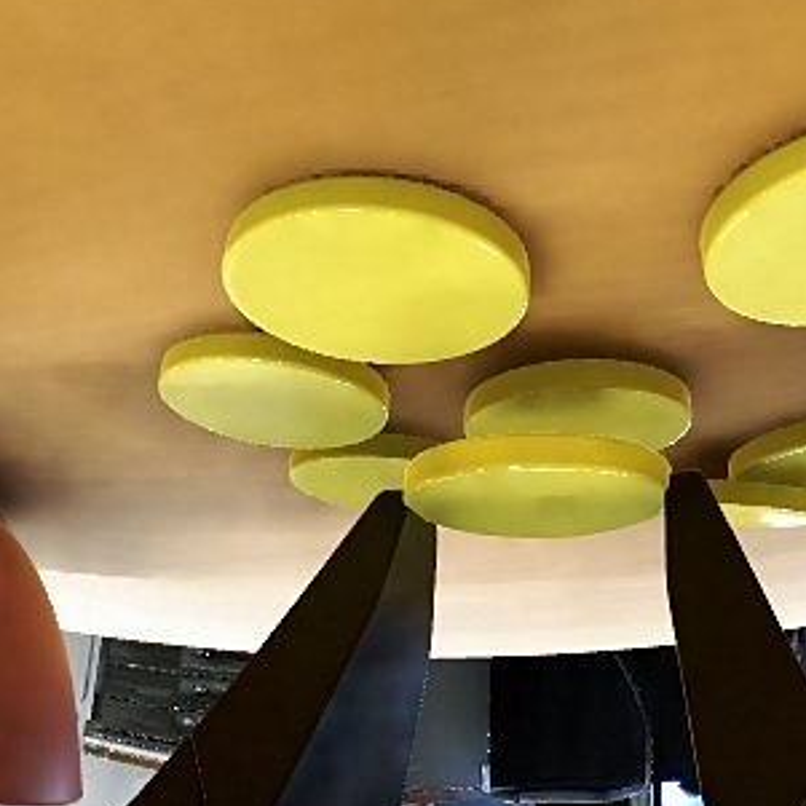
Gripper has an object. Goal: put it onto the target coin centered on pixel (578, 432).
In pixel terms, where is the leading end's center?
[538, 476]
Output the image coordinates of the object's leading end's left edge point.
[406, 475]
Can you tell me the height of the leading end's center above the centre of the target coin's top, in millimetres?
9.7 mm
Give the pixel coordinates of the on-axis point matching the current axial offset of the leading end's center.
[580, 506]
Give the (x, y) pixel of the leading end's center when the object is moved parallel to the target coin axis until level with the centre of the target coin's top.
[536, 394]
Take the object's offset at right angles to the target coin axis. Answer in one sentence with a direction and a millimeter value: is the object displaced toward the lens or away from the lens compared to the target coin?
It is displaced 12.8 mm toward the lens.
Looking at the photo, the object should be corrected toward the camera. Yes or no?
No
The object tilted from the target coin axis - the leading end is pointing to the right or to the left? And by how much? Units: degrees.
right, 1°
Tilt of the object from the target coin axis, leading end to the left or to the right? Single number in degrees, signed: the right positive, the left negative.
1
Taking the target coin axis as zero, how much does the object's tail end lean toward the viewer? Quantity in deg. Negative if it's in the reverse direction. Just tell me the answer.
0
